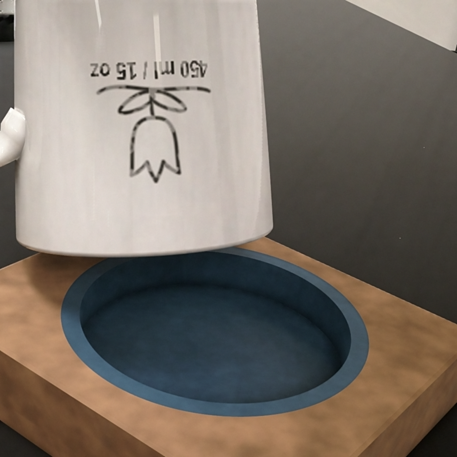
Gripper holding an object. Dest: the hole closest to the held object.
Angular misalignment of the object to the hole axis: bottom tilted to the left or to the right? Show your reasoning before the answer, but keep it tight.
Bottom at x=146, y=233
50 mm back along its center line: x=139, y=81
If it were straight, that would be at x=159, y=91
The difference has a component of 24.0 px to the left
At about 3.17 px/mm, that's 24.0 / 3.17 = 7.6 mm
Its top leans asin(7.6 / 50) = 9° that way, so its bottom points to the right
Answer: Right
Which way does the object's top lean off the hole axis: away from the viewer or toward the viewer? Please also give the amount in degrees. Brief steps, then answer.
If it were straight, the object would be seen about 62° from end-on
It's seen about 80° from end-on
Its top leans 80 - 62 = 18° away from the viewer, so its bottom points toward the viewer
Answer: Away, 18°
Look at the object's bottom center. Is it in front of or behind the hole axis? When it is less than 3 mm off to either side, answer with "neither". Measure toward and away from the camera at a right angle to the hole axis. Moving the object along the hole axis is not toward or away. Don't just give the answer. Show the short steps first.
Bottom at x=146, y=233, hole at x=216, y=317
Gap along the axis ≈ 14.8 mm
Pushed straight in, it lands at x=142, y=271
Its miss has a component of 37.7 px away from the viewer
Scale that way ≈ 1.59 px/mm
Offset = 37.7 / 1.59 = 23.7 mm
Answer: Behind
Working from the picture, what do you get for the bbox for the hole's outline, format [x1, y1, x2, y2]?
[79, 251, 351, 403]
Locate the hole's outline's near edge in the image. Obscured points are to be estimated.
x=213, y=402
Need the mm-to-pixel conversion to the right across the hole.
3.1
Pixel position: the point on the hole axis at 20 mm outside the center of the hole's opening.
x=224, y=263
